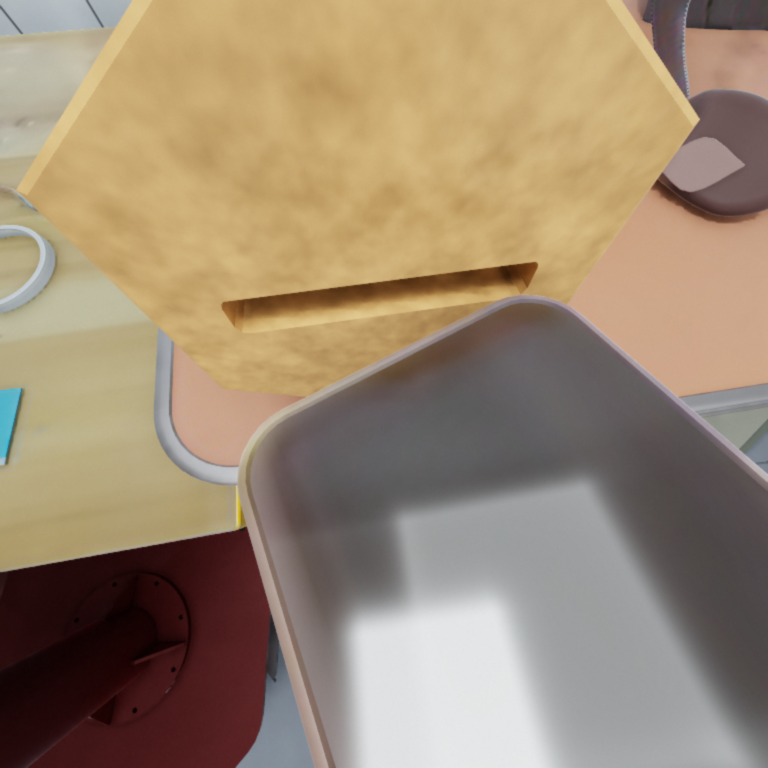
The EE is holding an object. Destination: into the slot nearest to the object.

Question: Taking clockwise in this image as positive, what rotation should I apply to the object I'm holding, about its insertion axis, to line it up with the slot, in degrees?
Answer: +4°
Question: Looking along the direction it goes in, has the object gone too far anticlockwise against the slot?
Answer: Yes
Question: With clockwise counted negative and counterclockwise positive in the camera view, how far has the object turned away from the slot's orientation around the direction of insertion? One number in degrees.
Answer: +4°
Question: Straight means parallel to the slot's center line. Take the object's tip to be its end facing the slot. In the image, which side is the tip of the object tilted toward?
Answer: Left
